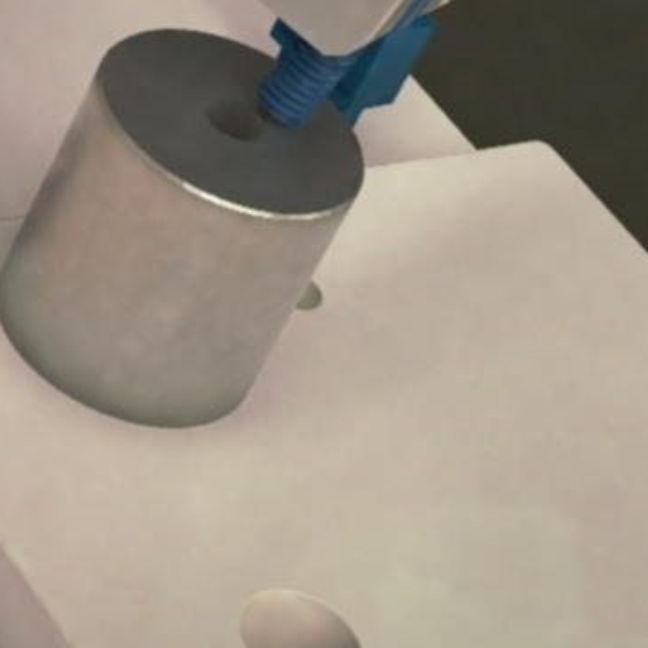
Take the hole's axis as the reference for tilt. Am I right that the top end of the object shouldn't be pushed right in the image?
Yes

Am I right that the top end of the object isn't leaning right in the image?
No

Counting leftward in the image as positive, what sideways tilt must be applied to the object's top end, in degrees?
10°

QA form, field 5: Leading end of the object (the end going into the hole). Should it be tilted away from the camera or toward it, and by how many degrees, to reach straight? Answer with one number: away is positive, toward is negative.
8°

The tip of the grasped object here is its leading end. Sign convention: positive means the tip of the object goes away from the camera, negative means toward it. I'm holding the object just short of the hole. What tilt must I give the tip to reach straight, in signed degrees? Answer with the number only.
8

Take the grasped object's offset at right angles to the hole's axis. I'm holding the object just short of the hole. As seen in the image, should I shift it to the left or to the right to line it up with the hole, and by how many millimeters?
To the left, 5 mm

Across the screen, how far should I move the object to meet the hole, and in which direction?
5 mm to the left

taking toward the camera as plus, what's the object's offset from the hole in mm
-6 mm

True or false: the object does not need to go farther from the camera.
True
